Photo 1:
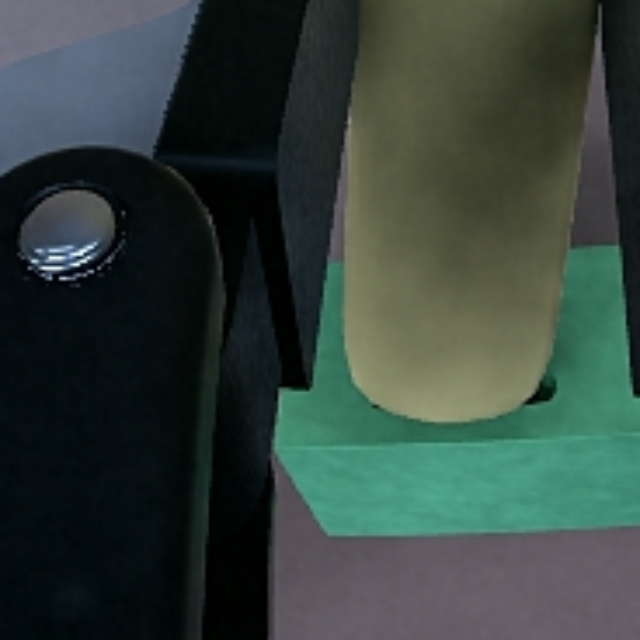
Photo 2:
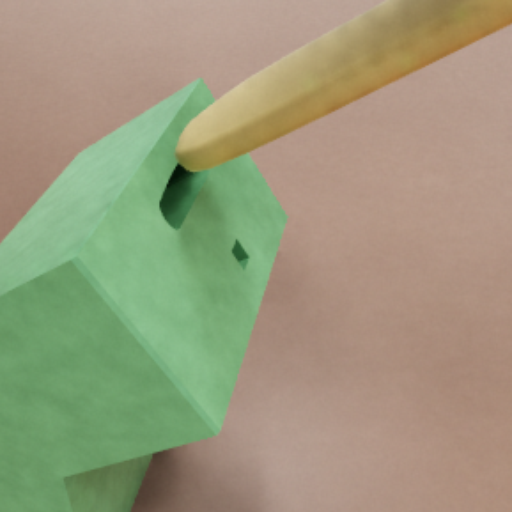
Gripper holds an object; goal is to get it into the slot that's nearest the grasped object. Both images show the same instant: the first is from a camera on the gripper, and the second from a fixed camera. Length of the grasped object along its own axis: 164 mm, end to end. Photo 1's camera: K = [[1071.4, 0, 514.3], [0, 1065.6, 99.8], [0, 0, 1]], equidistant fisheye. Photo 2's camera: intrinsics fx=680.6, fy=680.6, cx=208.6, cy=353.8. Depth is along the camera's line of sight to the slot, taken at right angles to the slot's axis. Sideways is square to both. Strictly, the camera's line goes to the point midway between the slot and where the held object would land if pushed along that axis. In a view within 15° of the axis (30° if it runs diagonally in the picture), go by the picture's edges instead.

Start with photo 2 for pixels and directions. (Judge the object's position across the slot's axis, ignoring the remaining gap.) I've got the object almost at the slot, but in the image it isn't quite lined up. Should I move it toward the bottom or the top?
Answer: bottom
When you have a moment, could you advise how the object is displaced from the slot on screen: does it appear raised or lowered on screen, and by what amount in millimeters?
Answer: Raised, 5 mm
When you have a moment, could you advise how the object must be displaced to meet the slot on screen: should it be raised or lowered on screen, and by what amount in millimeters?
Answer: Lowered, 5 mm
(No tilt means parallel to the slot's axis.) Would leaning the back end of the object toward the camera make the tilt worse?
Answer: Yes
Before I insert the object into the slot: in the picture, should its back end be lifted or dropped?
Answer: Lifted
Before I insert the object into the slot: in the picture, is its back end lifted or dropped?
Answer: Dropped
